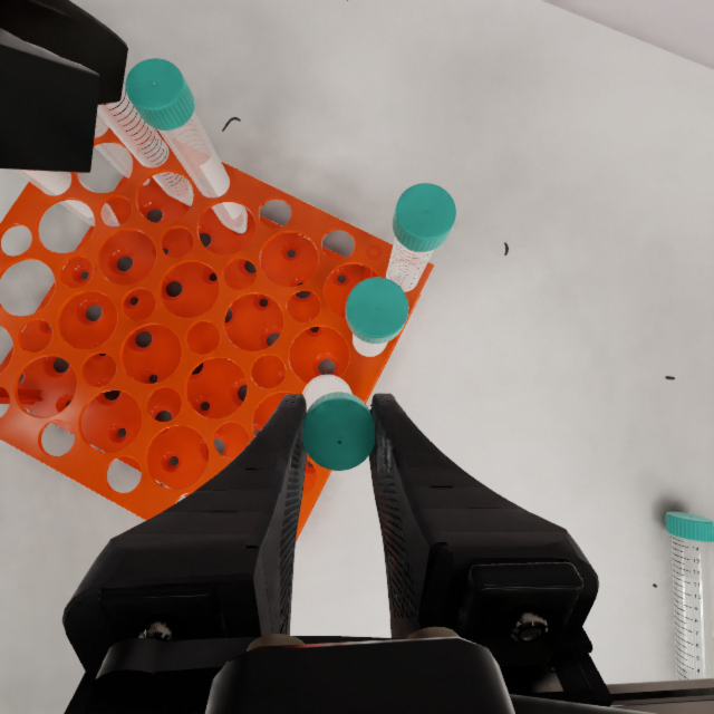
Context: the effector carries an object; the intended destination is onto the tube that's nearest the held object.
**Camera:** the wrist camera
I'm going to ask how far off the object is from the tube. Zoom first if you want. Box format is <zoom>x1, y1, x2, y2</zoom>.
<zoom>240, 320, 430, 510</zoom>
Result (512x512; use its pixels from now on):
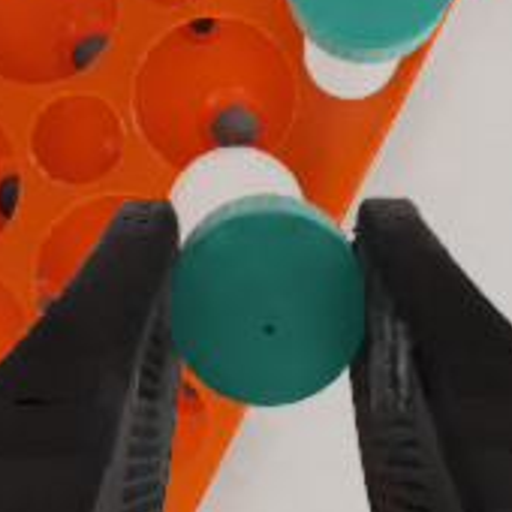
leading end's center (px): (266, 286)
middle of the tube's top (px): (235, 215)
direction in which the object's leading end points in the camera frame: [-0.07, -0.06, 1.00]
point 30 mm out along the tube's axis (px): (212, 205)
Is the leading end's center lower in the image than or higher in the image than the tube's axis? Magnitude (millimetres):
lower, 8.1 mm
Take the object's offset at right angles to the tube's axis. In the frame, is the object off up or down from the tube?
down
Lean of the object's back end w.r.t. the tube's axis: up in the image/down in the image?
down
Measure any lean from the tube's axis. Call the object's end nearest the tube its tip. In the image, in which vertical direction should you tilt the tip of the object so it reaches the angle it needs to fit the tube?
Down
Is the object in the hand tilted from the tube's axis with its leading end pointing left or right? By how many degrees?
left, 4°
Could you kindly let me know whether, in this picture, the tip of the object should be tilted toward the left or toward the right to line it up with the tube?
The tip should be tilted toward the right.
